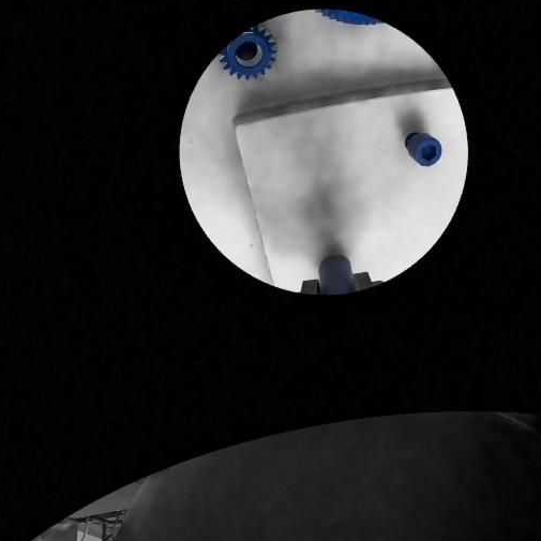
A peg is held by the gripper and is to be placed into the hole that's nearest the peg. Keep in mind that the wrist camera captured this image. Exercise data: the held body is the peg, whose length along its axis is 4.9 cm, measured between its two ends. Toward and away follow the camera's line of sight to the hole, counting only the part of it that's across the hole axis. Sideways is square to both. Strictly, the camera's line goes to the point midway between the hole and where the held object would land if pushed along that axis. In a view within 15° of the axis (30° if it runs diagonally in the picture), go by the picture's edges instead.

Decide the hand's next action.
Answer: Swing the peg's back end 8 degrees right and 10 degrees away from the camera, pivoting on its leading end. Shift the peg 2 mm away from the camera. Then push it straight in.
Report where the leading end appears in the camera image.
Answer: (334, 269)
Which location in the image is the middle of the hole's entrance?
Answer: (334, 269)
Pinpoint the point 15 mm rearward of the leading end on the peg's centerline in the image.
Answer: (336, 285)
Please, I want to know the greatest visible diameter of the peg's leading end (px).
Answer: 33
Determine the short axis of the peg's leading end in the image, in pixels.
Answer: 28
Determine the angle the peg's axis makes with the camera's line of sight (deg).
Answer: 31
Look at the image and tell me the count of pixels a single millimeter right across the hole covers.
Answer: 2.0
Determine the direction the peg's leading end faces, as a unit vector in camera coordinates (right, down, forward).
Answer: [0.01, -0.45, 0.89]
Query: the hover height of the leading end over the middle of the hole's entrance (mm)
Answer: 3
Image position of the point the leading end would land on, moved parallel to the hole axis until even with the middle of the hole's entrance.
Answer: (333, 265)
